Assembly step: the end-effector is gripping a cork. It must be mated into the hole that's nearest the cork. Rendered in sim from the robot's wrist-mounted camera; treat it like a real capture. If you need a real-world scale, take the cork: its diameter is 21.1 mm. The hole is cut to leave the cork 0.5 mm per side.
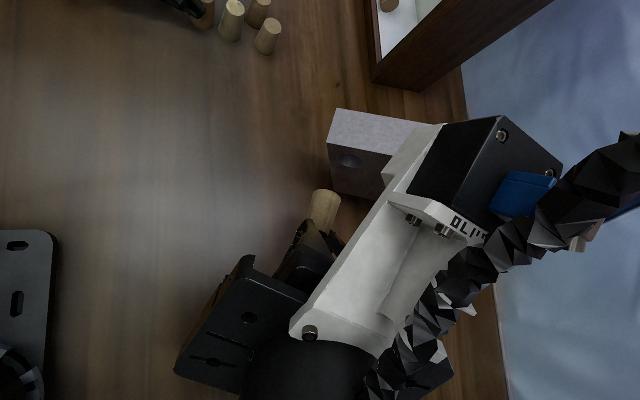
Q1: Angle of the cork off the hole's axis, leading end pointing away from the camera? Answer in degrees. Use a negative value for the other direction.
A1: +12
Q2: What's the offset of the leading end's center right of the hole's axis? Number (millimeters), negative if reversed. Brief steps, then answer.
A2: Leading end at (326, 196), hole at (349, 160)
Gap along the axis ≈ 33.7 mm
Pushed straight in, it lands at (338, 156)
Its miss has a component of 11.7 px left
Scale that way ≈ 1.31 px/mm
Offset = 11.7 / 1.31 = 8.9 mm
Final answer: -8.9
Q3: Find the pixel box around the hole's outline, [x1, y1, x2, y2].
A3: [335, 153, 363, 167]
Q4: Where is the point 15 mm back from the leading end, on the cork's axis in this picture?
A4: (321, 214)
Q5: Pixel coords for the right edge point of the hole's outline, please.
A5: (363, 164)
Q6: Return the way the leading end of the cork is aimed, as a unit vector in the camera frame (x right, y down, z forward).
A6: [0.25, -0.84, 0.48]
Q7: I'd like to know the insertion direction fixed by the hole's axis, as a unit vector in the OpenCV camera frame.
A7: [0.27, -0.92, 0.30]
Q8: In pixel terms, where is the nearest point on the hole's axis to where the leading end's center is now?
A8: (338, 201)
